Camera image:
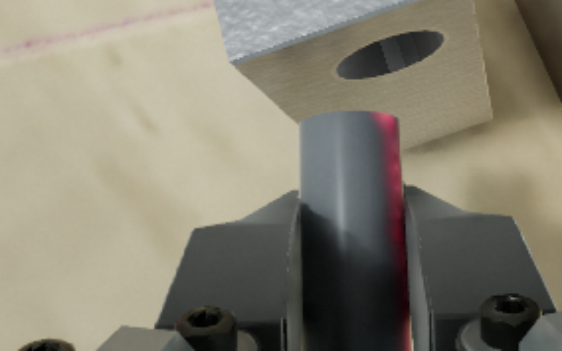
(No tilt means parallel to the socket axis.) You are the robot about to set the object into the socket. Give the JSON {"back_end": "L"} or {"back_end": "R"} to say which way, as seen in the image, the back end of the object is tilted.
{"back_end": "L"}
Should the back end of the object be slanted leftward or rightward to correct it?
It should be slanted rightward.
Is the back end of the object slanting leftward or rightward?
It slants leftward.
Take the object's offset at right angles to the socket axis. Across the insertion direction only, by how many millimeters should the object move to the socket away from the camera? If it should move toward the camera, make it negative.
+3.8 mm
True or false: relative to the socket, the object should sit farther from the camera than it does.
True
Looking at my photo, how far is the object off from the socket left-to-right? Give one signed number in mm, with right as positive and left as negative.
-9.3 mm
